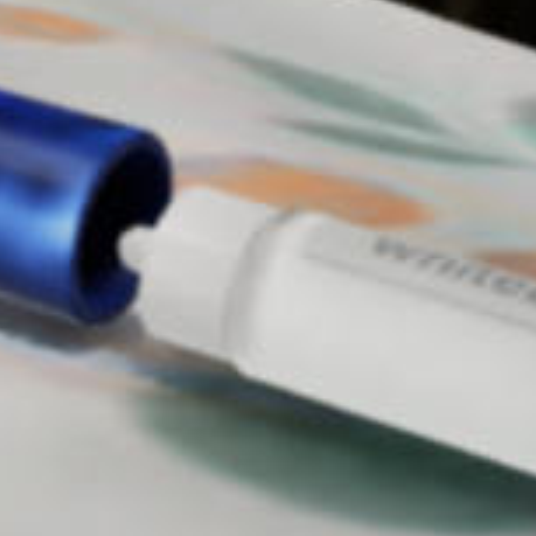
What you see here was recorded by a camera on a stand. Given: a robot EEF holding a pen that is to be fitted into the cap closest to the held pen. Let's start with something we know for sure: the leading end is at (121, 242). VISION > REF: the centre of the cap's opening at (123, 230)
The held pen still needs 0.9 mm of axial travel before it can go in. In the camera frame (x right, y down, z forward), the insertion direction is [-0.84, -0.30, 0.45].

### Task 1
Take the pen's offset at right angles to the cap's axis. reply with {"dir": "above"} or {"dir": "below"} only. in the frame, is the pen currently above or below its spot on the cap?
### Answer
{"dir": "below"}

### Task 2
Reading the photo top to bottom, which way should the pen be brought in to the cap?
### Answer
Toward the top

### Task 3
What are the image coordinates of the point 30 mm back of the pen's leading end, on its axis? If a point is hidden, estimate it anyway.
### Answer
(463, 353)

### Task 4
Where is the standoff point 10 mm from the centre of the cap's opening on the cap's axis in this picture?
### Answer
(232, 265)

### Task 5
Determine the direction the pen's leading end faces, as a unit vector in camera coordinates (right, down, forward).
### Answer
[-0.84, -0.30, 0.45]

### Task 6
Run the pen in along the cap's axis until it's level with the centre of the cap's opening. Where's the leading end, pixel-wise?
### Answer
(112, 239)
